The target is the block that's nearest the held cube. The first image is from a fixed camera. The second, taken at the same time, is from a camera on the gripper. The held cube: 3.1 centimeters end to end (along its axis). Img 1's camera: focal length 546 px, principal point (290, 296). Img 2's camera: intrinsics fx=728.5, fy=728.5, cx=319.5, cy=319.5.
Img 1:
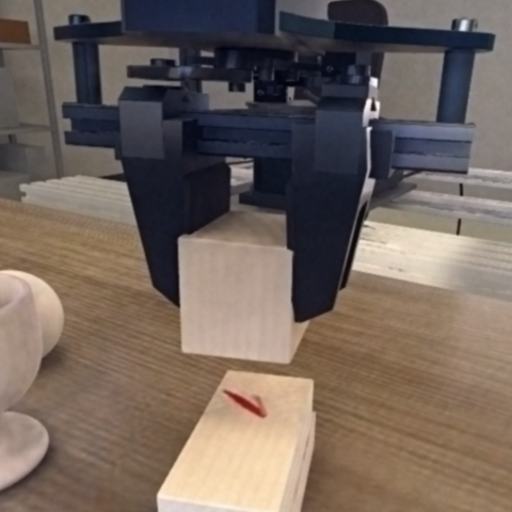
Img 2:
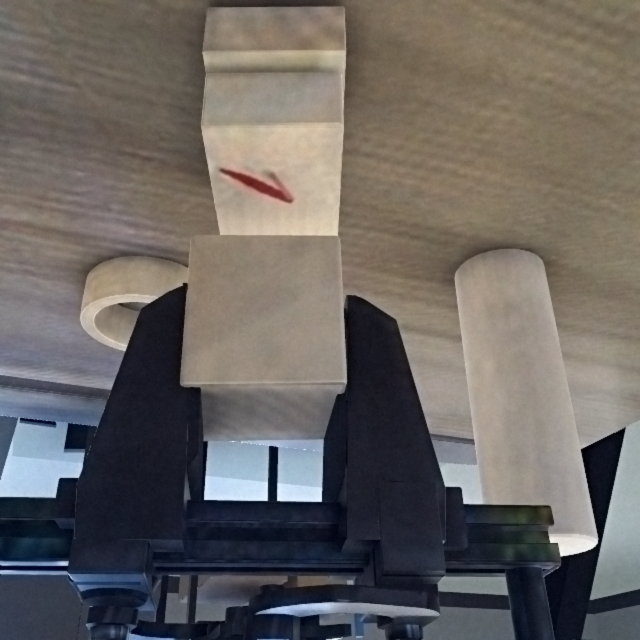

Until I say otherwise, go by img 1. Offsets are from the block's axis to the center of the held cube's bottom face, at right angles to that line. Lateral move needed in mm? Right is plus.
-1 mm
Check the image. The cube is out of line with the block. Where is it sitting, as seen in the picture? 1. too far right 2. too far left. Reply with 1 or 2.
1
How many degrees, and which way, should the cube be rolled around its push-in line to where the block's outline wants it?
3° counterclockwise.
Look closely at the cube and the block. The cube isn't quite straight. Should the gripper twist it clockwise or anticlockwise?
anticlockwise
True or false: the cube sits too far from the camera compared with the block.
True
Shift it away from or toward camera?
Toward
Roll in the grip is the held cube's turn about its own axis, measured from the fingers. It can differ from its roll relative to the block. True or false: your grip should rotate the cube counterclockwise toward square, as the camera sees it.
False
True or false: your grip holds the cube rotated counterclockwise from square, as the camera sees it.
True
